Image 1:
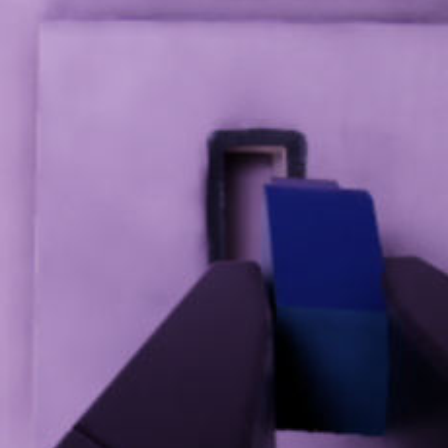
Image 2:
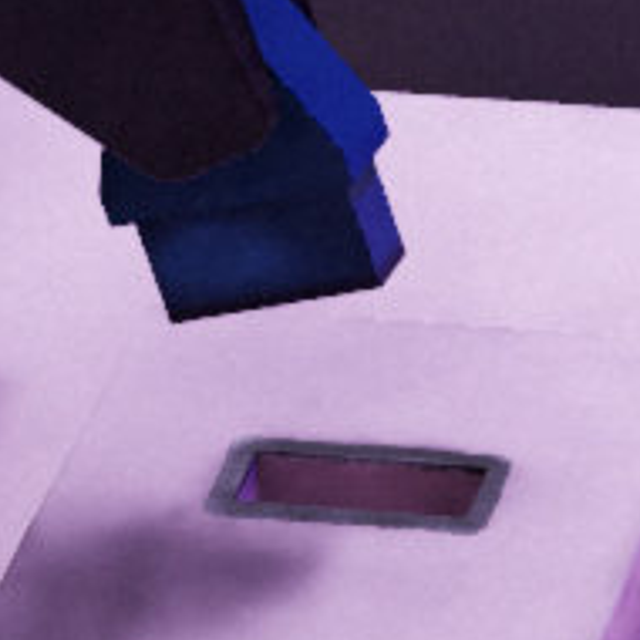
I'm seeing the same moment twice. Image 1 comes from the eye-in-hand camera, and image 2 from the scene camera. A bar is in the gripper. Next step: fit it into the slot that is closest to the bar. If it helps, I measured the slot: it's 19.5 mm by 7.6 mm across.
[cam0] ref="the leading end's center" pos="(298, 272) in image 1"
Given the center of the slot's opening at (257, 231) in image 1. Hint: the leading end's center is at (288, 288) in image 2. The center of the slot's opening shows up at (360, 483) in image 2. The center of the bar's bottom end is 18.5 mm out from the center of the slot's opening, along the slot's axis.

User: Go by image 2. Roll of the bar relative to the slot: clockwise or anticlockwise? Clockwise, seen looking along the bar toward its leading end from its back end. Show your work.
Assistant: Across its leading end, its midline runs from (183, 306) to (394, 270)
Matched to the slot, that would run from (182, 309) to (395, 267)
So it's rolled about 3° clockwise
So: Clockwise
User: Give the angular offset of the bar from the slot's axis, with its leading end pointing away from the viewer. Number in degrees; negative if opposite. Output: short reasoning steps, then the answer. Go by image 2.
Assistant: If it were straight, the bar would be seen about 59° from end-on
It's seen about 70° from end-on
Its back end leans 70 - 59 = 11° away from the viewer, so its leading end points toward the viewer
So: -11
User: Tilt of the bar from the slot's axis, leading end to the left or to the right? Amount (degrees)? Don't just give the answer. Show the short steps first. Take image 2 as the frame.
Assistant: Leading end at (288, 288)
10 mm back along its center line: (248, 175)
If it were straight, that would be at (278, 179)
The difference has a component of 29.9 px to the left
At about 12.82 px/mm, that's 29.9 / 12.82 = 2.3 mm
Its back end leans asin(2.3 / 10) = 13° that way, so its leading end points to the right
So: 13° right
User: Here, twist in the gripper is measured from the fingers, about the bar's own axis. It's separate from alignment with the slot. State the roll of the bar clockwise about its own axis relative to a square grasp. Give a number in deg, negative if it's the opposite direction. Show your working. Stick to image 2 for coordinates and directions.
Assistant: Across its leading end, its midline runs from (183, 306) to (394, 270)
Square in the fingers, that would run from (180, 311) to (397, 264)
So it's rolled about 6° clockwise
So: 6
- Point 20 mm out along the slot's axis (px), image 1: (291, 227)
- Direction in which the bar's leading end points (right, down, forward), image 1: [0.06, -0.06, 1.00]
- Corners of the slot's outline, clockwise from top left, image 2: (255, 449), (490, 467), (467, 518), (230, 500)
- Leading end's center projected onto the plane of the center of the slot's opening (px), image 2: (306, 485)
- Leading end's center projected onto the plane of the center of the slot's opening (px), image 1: (265, 269)
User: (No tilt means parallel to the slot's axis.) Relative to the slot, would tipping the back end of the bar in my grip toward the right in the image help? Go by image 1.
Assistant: Yes
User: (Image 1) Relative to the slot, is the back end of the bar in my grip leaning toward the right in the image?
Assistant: No
